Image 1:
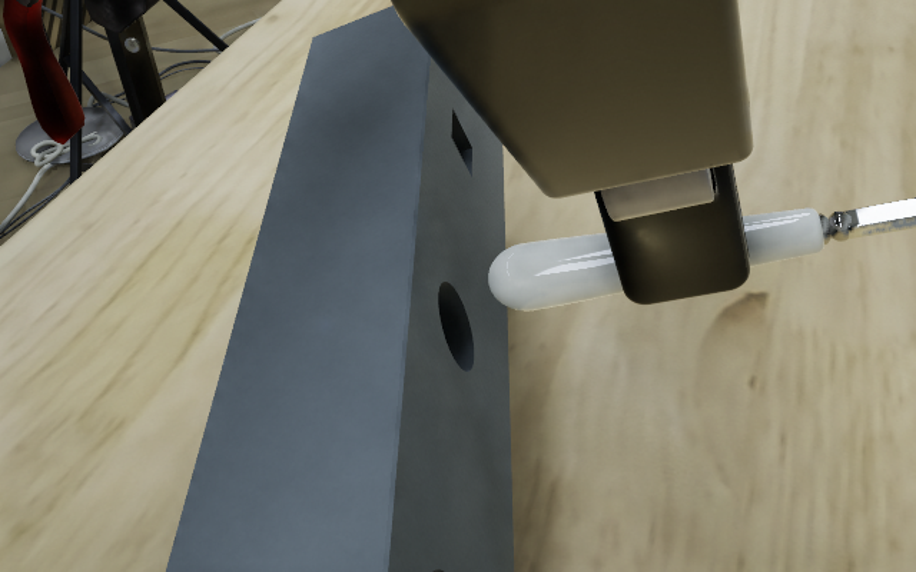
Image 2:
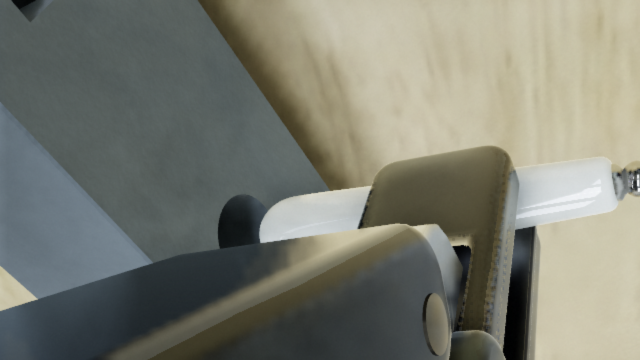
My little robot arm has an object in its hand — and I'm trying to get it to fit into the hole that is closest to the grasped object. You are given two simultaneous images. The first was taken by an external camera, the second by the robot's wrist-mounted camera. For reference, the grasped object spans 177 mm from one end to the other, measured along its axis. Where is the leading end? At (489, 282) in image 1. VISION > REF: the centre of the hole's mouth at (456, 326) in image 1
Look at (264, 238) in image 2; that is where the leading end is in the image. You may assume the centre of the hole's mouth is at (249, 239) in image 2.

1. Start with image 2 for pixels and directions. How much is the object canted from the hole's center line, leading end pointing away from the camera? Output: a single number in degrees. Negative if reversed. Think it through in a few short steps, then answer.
If it were straight, the object would be seen about 51° from end-on
It's seen about 58° from end-on
Its rear end leans 58 - 51 = 7° away from the camera, so its leading end points toward the camera
Final answer: -7

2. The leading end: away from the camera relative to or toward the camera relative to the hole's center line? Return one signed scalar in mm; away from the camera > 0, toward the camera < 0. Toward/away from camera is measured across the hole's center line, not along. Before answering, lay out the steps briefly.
Image 2: leading end at (264, 238), hole at (249, 239)
Image 1: leading end at (489, 282), hole at (456, 326)
Let g be the gap along the axis, d the offset away from image 2's camera, and s the offset downward in image 2
s ≈ 0.2 mm
In image 2 it looks 2.7 mm out along the axis: 0.77 g + 0.64 d = 2.7
In image 1 it looks -6.5 mm across the axis (down is positive): 1.0 d = -6.5
Solving: g = 8.9 mm, d = -6.5 mm
Final answer: -6.5
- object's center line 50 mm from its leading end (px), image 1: (755, 238)
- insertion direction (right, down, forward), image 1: [-0.92, 0.27, 0.28]
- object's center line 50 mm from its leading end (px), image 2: (537, 196)
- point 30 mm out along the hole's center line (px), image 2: (378, 218)
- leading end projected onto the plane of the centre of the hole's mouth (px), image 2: (228, 244)
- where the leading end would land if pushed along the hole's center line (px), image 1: (447, 295)
